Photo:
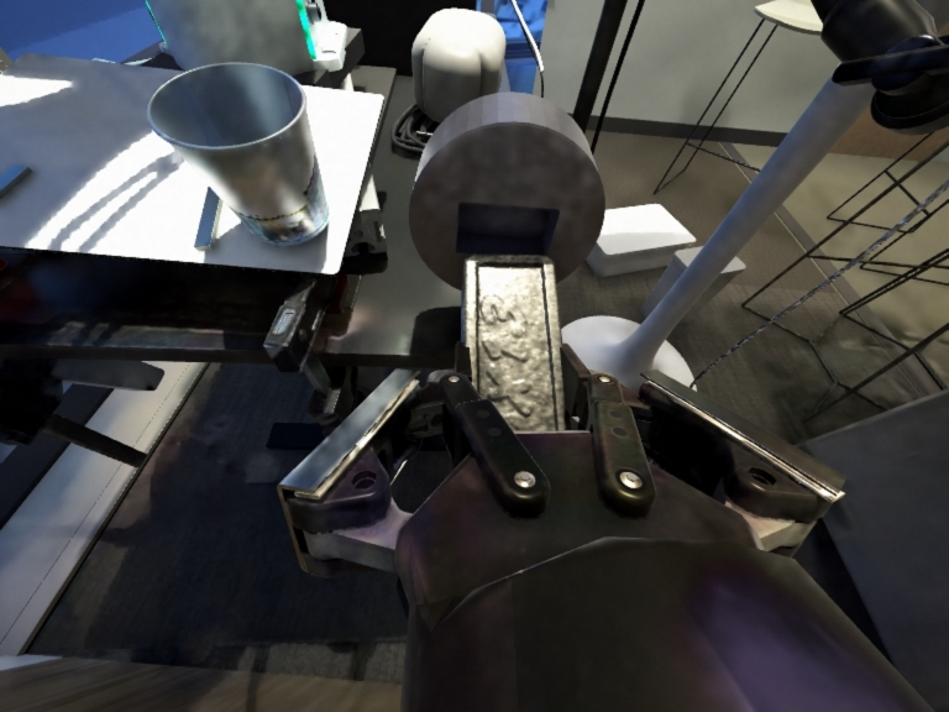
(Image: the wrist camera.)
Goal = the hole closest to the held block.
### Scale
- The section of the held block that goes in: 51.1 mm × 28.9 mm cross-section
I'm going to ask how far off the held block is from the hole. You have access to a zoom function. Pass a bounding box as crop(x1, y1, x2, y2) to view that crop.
crop(410, 110, 800, 500)
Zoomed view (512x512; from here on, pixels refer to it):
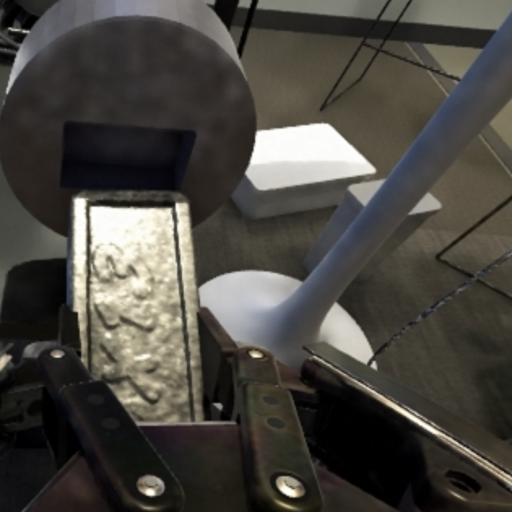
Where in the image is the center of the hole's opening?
(124, 161)
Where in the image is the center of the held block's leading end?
(125, 205)
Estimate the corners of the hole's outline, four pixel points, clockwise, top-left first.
(60, 119), (198, 131), (177, 196), (59, 187)
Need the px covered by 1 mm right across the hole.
2.4
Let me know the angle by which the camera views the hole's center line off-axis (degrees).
35.4°
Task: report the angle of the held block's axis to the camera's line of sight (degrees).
57.0°
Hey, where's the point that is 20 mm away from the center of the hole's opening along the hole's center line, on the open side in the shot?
(125, 192)
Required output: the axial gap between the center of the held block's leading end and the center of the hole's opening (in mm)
8.0 mm
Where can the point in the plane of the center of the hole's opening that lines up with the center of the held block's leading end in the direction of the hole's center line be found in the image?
(124, 194)
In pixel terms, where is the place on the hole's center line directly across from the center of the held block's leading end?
(124, 173)
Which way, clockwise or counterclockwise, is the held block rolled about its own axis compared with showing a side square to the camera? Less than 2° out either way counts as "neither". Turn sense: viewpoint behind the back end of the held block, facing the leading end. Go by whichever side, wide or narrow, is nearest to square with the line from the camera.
Clockwise
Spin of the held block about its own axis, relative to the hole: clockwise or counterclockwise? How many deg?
Counterclockwise, 0.1°
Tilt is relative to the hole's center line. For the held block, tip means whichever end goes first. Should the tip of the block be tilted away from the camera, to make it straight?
Yes
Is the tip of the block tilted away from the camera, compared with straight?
No
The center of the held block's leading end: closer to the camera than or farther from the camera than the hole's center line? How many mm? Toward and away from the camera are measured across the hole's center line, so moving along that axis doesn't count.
Farther, 17.3 mm
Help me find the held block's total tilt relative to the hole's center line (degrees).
16.2°
